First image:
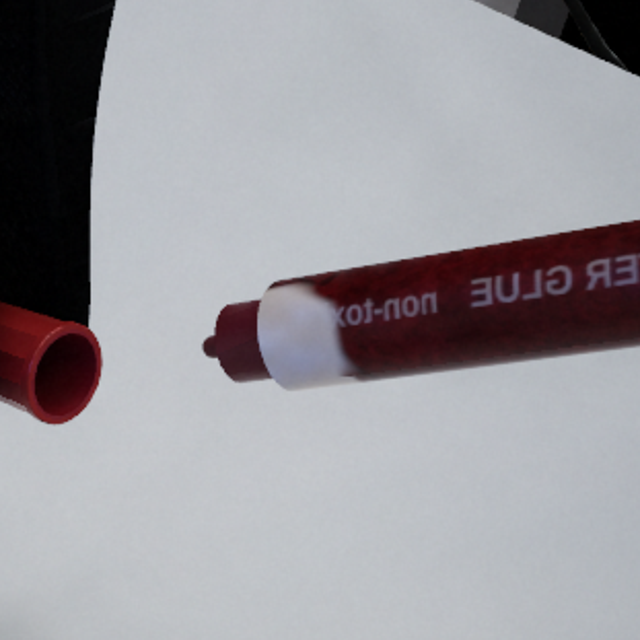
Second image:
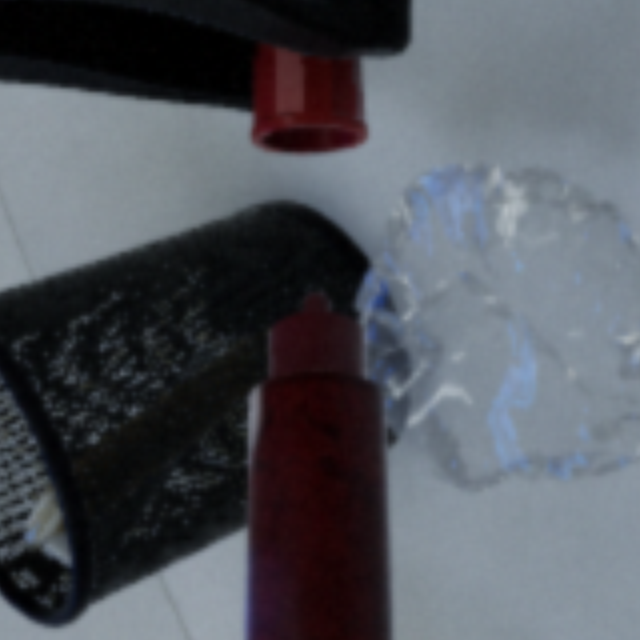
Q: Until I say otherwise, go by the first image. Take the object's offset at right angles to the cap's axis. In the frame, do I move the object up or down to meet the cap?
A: down
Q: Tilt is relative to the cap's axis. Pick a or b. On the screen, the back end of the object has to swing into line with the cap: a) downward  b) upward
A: a
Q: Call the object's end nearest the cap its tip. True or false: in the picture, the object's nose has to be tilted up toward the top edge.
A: True
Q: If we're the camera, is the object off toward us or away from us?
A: away from us
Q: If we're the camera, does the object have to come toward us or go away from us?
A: toward us
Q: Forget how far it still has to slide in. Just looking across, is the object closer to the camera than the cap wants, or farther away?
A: farther away
